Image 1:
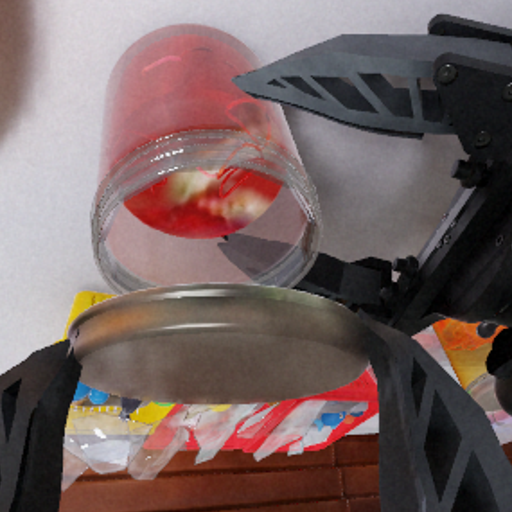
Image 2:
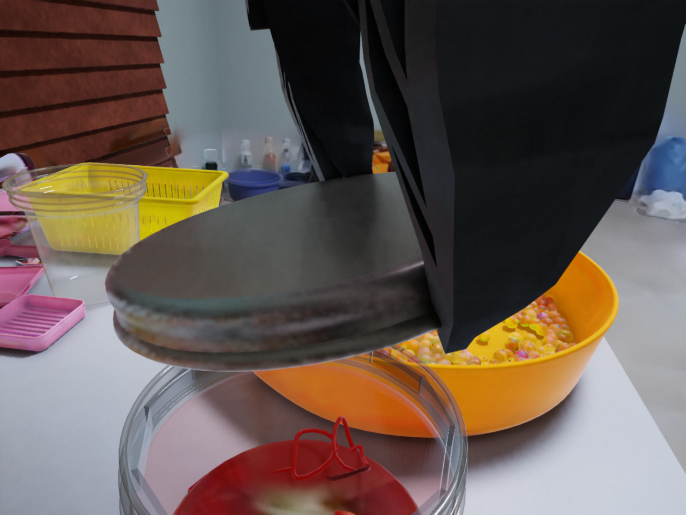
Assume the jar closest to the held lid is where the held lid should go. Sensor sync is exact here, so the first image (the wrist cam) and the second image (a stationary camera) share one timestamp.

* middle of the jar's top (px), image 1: (212,256)
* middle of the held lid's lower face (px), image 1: (221,345)
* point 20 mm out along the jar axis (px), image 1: (218,301)
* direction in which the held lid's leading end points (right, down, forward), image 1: [-0.02, -0.90, 0.43]
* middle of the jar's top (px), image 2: (299,409)
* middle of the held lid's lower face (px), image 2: (321,260)
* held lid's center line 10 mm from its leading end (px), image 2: (312,216)
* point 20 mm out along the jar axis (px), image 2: (300,341)
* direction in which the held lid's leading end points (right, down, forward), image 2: [0.18, 0.93, 0.33]
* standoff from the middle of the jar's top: 39.7 mm
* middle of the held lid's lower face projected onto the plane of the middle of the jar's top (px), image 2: (316,403)
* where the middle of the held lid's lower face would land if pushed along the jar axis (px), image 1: (208,248)
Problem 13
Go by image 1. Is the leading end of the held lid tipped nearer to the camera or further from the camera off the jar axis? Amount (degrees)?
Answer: 11 deg nearer
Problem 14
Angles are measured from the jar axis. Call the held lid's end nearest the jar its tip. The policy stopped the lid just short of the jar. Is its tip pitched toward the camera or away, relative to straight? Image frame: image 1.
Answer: Its tip is pitched toward the camera.
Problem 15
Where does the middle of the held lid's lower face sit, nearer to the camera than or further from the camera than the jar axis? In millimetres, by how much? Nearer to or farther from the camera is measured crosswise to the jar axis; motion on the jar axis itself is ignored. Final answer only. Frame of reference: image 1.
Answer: 4.7 mm nearer
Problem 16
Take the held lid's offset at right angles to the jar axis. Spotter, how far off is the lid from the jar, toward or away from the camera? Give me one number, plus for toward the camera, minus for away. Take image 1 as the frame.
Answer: +4.7 mm
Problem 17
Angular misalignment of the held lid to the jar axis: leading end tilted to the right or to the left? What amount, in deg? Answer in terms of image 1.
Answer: 8 deg right
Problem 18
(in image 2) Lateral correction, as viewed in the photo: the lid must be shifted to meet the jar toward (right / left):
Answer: Left
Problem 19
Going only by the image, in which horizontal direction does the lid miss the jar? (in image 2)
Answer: Rightward
